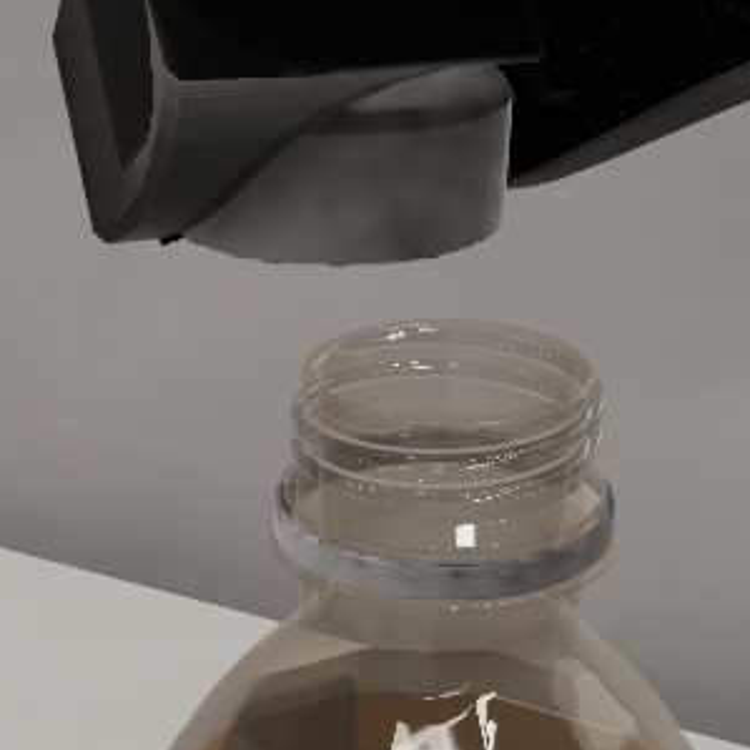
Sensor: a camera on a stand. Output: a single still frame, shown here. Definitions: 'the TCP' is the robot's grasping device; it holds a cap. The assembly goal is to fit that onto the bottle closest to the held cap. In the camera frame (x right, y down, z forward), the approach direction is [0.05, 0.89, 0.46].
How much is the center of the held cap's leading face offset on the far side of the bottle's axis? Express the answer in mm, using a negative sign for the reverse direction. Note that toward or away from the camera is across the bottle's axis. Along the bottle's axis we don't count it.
13

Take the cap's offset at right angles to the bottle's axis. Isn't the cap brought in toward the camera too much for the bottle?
No

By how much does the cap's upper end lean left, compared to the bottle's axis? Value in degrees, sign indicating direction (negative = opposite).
-1

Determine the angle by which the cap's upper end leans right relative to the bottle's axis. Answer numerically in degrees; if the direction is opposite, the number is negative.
1

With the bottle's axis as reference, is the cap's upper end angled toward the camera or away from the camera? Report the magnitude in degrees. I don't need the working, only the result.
away, 1°

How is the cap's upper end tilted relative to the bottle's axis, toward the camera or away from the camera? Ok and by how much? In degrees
away, 1°

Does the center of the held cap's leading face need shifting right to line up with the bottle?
yes
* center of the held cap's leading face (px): (332, 216)
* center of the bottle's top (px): (444, 365)
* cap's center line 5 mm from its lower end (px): (334, 161)
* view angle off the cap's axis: 73°
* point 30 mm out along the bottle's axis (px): (456, 11)
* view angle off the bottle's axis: 69°
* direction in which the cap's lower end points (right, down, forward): [0.03, 0.89, 0.45]
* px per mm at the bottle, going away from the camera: 4.3
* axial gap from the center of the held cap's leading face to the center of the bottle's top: 9 mm
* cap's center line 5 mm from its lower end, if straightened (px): (333, 161)
